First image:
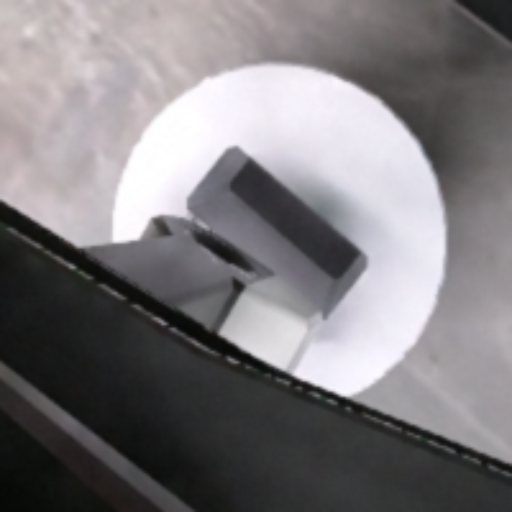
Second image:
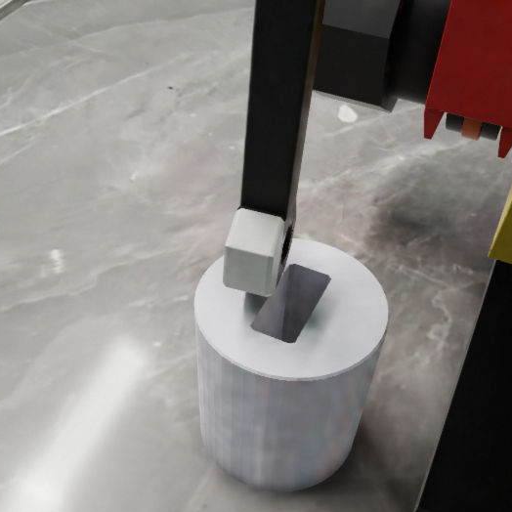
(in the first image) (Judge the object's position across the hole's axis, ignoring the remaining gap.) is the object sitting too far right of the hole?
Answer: no
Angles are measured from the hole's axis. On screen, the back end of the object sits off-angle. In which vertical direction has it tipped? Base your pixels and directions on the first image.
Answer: Up
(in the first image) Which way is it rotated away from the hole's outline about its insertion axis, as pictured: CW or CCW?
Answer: CCW
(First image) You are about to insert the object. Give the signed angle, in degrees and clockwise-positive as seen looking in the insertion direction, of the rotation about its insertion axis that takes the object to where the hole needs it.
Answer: +8.9°
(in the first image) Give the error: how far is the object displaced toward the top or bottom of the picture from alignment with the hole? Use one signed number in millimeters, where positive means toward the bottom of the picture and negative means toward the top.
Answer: +7.0 mm
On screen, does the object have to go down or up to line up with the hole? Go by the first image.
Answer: Up
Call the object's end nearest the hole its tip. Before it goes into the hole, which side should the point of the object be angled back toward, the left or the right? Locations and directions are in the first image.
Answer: It should be angled back toward the left.
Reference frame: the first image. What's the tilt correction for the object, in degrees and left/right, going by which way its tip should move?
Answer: 4.6° left
